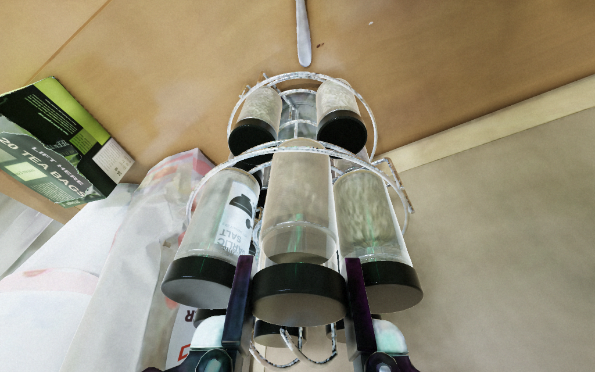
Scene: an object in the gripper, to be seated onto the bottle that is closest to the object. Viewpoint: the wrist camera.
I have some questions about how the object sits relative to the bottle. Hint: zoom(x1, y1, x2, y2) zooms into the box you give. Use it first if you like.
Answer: zoom(230, 180, 380, 330)
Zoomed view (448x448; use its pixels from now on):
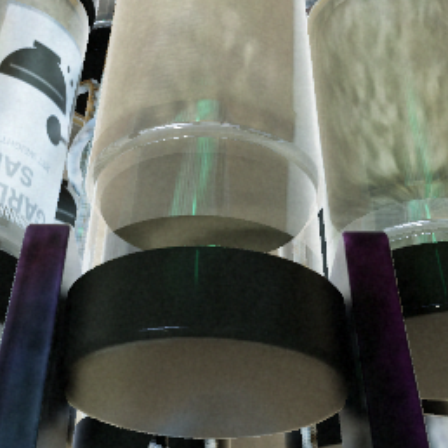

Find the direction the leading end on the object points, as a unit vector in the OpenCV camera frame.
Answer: [0.03, -0.70, 0.71]

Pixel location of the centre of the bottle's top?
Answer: (204, 213)

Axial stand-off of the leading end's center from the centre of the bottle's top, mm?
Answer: 17 mm

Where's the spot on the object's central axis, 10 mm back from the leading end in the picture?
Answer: (203, 378)

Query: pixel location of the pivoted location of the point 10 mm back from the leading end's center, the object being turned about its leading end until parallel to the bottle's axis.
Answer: (203, 378)

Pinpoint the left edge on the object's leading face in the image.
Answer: (66, 308)

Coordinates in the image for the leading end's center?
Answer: (205, 313)

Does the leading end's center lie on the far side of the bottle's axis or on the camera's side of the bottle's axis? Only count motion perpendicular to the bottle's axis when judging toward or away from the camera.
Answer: Far side

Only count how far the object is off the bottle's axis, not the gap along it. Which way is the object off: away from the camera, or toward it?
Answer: away

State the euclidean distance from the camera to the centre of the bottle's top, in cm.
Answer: 13.2 cm

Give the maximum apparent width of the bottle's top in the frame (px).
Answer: 209 px

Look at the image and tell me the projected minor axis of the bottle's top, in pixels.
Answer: 111 px

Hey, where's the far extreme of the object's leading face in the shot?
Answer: (203, 365)

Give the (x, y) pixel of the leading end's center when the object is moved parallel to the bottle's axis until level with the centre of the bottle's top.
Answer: (207, 220)
